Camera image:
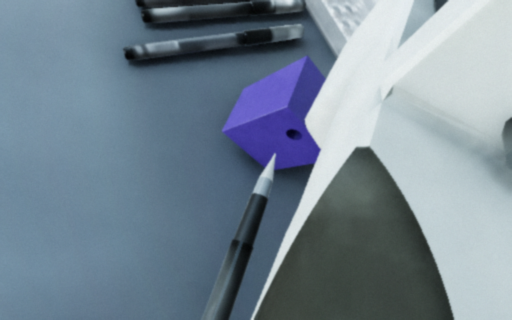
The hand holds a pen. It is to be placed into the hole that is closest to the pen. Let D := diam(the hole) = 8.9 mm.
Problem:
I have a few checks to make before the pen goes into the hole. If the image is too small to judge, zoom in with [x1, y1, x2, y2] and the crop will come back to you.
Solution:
[220, 90, 340, 210]
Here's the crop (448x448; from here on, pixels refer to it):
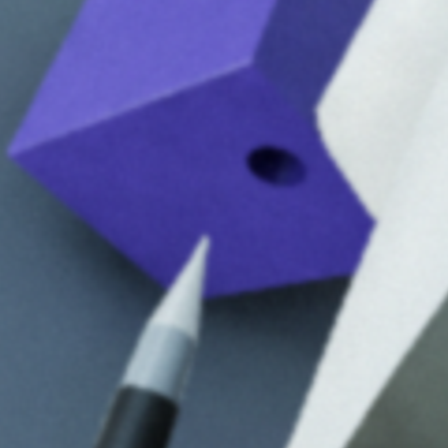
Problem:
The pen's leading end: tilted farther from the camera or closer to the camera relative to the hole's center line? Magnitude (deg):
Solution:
2° closer
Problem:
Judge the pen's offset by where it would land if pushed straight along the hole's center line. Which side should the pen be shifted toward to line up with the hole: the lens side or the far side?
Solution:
the far side
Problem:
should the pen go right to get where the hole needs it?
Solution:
yes
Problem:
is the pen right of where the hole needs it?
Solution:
no
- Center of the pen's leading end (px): (206, 238)
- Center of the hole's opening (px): (277, 167)
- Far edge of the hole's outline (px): (270, 184)
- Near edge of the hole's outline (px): (284, 149)
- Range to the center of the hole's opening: 15.1 cm
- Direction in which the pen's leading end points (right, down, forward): [0.33, -0.83, 0.44]
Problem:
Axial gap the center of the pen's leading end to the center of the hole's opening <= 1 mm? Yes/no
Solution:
No
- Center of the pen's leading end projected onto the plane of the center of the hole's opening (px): (244, 139)
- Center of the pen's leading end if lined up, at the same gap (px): (241, 266)
